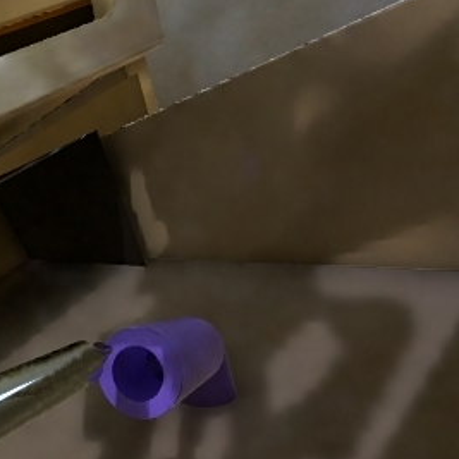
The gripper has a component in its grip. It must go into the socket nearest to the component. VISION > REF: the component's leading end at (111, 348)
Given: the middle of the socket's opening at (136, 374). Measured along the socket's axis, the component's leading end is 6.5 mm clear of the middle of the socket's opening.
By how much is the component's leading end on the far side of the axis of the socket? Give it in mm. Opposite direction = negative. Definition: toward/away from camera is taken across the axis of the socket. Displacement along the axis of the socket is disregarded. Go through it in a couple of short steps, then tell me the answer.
Leading end at (111, 348), socket at (136, 374)
Gap along the axis ≈ 6.5 mm
Pushed straight in, it lands at (123, 345)
Its miss has a component of 2.1 px to the far side
Scale that way ≈ 3.37 px/mm
Offset = 2.1 / 3.37 = 0.6 mm
=> 0.6

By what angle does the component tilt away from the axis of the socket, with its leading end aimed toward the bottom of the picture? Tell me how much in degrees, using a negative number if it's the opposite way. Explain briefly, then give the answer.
Leading end at (111, 348)
30 mm back along its center line: (24, 393)
If it were straight, that would be at (19, 372)
The difference has a component of 20.5 px toward the bottom of the picture
At about 5.95 px/mm, that's 20.5 / 5.95 = 3.4 mm
Its back end leans asin(3.4 / 30) = 7° that way, so its leading end points toward the top of the picture
=> -7

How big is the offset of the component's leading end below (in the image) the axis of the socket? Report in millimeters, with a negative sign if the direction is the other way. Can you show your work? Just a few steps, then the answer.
Leading end at (111, 348), socket at (136, 374)
Gap along the axis ≈ 6.5 mm
Pushed straight in, it lands at (123, 345)
Its miss has a component of 31.5 px toward the top of the picture
Scale that way ≈ 3.86 px/mm
Offset = 31.5 / 3.86 = 8.2 mm
=> -8.2
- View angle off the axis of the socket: 29°
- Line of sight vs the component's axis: 33°
